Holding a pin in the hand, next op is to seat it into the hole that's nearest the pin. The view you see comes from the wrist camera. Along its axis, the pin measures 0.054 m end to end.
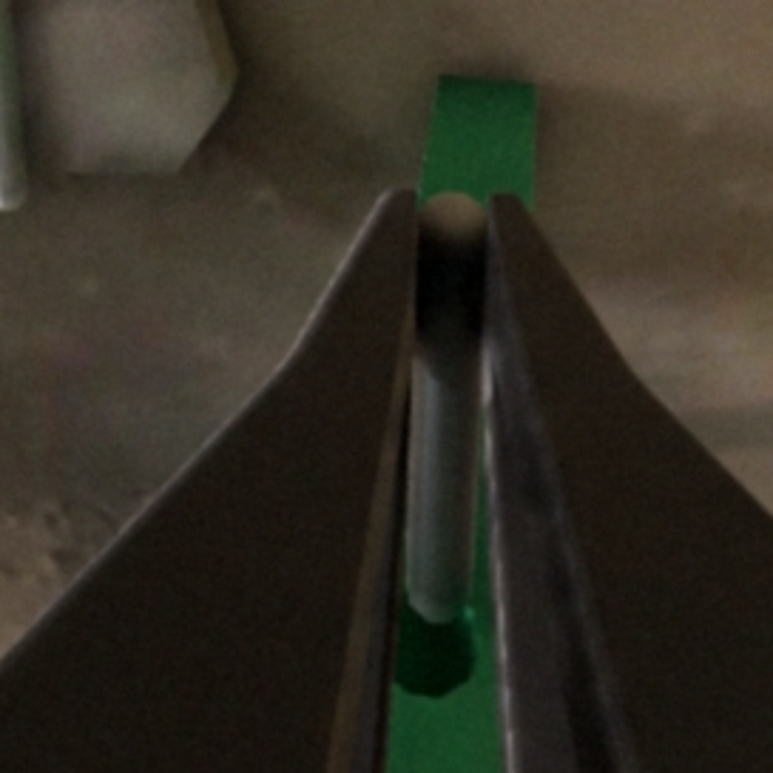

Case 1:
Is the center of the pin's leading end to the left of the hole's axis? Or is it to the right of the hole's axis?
right

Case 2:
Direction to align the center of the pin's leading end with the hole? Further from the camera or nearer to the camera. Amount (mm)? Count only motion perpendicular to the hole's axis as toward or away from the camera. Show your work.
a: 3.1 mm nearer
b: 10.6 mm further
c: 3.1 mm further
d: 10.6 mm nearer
Leading end at (438, 595), hole at (428, 638)
Gap along the axis ≈ 2.3 mm
Pushed straight in, it lands at (438, 610)
Its miss has a component of 29.6 px further from the camera
Scale that way ≈ 9.51 px/mm
Offset = 29.6 / 9.51 = 3.1 mm
Answer: a

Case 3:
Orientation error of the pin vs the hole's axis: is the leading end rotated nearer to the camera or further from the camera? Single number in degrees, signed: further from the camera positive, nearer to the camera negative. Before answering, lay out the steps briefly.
If it were straight, the pin would be seen about 34° from end-on
It's seen about 33° from end-on
Its tail end leans 34 - 33 = 1° nearer to the camera, so its leading end points further from the camera
Answer: 1

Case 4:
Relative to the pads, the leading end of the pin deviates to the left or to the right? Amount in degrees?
0°
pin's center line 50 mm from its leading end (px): (451, 245)
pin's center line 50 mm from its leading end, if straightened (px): (456, 238)
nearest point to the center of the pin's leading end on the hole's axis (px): (429, 624)
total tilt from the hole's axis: 1°
